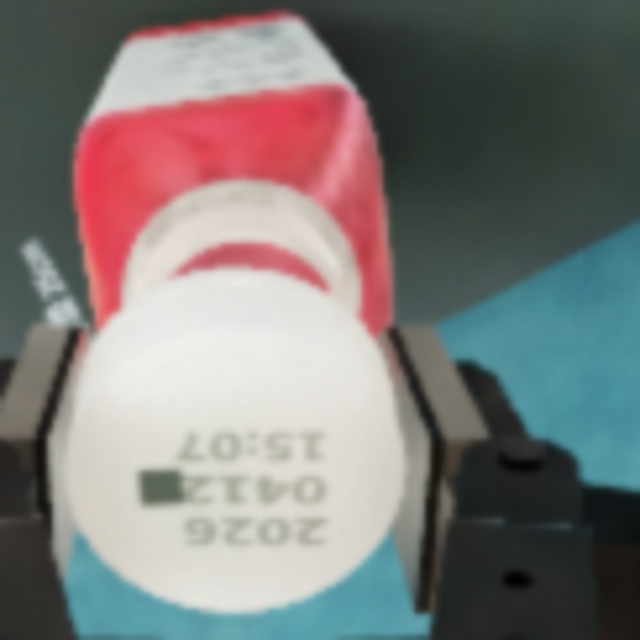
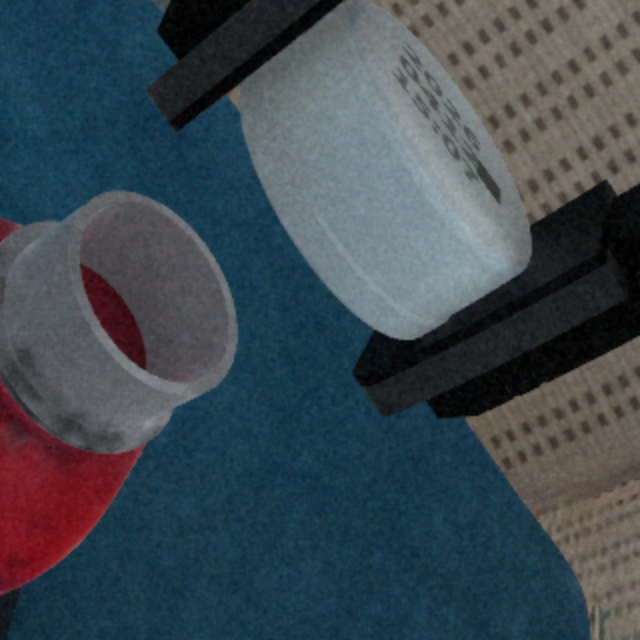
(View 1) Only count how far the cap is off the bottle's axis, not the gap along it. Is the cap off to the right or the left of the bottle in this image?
The left
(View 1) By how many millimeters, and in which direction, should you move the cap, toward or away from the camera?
3 mm away from the camera
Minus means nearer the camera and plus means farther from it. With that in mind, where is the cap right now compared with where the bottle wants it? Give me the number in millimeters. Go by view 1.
-3 mm
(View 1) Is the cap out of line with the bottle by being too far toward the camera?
Yes
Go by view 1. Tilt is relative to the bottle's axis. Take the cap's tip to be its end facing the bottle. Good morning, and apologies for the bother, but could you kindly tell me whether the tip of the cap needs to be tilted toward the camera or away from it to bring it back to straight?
Away
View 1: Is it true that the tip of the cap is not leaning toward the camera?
No
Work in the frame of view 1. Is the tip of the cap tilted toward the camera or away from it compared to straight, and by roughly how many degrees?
Toward the camera, 6°
